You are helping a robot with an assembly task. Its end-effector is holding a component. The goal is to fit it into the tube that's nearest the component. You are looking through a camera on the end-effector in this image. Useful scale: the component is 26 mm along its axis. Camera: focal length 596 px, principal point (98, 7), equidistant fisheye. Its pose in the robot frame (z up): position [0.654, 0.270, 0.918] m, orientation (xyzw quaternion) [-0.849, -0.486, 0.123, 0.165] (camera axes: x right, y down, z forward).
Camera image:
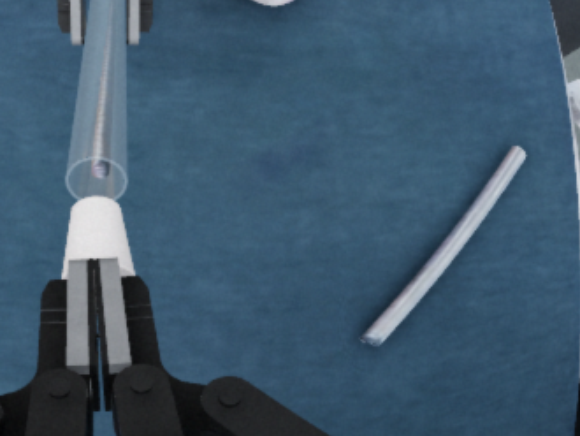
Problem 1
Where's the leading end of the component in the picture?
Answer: (95, 209)

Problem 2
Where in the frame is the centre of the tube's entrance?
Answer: (96, 182)

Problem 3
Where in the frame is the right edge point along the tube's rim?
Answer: (124, 183)

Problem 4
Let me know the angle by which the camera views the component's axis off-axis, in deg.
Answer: 55°

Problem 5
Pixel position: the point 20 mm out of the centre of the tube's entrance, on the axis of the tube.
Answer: (94, 220)

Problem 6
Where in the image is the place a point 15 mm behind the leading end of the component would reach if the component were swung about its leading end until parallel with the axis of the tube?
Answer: (94, 242)

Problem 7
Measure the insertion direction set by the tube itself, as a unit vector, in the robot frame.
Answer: [-0.61, 0.34, -0.72]

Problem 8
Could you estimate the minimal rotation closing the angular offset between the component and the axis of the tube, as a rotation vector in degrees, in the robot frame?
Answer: [-5, -14, -2]

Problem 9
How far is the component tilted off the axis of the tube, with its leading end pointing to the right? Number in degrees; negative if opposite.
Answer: -4

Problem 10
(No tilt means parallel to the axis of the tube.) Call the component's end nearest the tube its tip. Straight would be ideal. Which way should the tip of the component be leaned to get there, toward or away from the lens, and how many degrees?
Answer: Away from the lens, 14°

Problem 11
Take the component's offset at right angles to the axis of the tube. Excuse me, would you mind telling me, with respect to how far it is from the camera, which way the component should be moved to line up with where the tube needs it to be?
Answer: Farther from the camera
